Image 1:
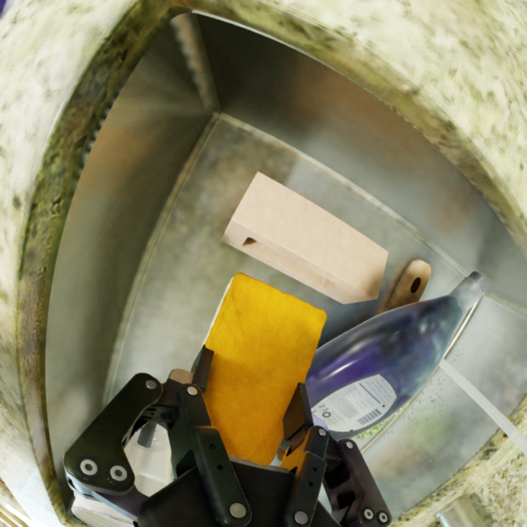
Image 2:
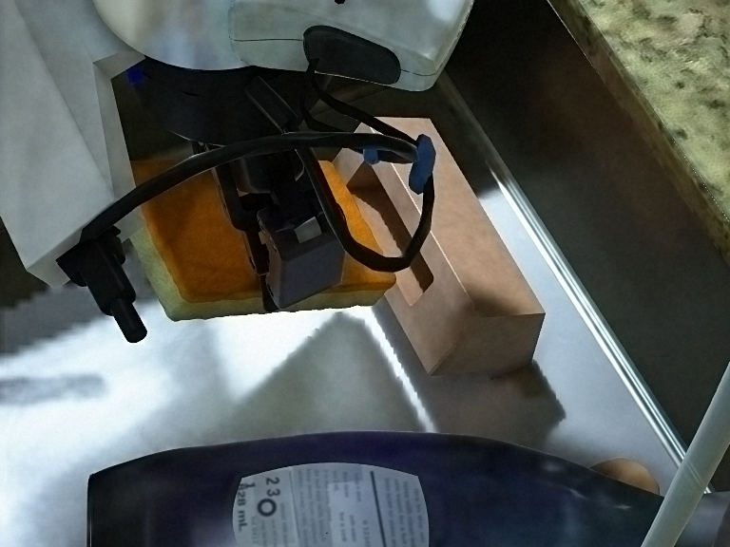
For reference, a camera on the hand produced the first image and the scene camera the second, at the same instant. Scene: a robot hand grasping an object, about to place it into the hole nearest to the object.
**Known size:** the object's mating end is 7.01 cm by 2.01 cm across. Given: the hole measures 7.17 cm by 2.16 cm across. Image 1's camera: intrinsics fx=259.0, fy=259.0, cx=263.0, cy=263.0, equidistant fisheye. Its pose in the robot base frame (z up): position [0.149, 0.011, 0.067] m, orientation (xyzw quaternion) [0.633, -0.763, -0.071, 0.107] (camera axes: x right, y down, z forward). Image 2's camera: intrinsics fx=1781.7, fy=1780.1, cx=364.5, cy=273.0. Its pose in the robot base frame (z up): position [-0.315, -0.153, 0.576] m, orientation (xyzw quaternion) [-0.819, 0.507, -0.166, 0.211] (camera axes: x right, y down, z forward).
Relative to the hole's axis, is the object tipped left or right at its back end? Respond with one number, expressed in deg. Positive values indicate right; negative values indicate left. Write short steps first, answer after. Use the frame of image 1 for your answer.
Leading end at [281, 293]
50 mm back along its center line: [254, 363]
If it were straight, that would be at [252, 362]
The difference has a component of 2.5 px right
At about 1.56 px/mm, that's 2.5 / 1.56 = 1.6 mm
Its back end leans asin(1.6 / 50) = 2° that way, so its leading end points left
Final answer: 2
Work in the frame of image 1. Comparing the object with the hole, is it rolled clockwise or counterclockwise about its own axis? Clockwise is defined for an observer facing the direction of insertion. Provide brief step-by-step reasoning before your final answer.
Across its leading end, its midline runs from [237, 272] to [320, 312]
Matched to the hole, that would run from [237, 272] to [321, 311]
So it's rolled about 2° clockwise
Final answer: clockwise
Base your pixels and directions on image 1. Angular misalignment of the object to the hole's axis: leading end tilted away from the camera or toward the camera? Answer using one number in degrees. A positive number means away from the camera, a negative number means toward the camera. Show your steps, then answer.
If it were straight, the object would be seen about 76° from end-on
It's seen about 75° from end-on
Its back end leans 76 - 75 = 1° toward the camera, so its leading end points away from the camera
Final answer: 1
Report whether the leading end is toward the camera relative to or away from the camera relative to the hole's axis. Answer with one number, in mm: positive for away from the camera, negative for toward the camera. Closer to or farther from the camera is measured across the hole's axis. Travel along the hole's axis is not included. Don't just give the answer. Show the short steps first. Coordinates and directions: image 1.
Image 1: leading end at [281, 293], hole at [289, 264]
Image 2: leading end at [356, 232], hole at [388, 231]
Let g be the gap along the axis, d the offset away from image 1's camera, and s the offset to the right in image 1
s ≈ 2.5 mm
In image 1 it looks 19.9 mm out along the axis: 0.93 g + 0.36 d = 19.9
In image 2 it looks -0.3 mm across the axis (down is positive): 0.82 d + 0.57 s = -0.3
Solving: g = 22.2 mm, d = -2.1 mm
Final answer: -2.1
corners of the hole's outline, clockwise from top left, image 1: [248, 236], [337, 284], [322, 288], [241, 245]
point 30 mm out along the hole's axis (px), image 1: [273, 303]
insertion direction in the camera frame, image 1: [0.38, -0.86, 0.32]
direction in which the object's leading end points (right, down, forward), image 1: [0.35, -0.87, 0.34]
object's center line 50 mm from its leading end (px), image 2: [270, 235]
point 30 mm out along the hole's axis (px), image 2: [338, 233]
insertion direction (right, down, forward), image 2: [0.76, -0.04, 0.65]
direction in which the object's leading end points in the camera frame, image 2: [0.73, -0.04, 0.68]
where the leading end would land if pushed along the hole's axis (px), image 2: [393, 231]
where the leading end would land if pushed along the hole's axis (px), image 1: [292, 265]
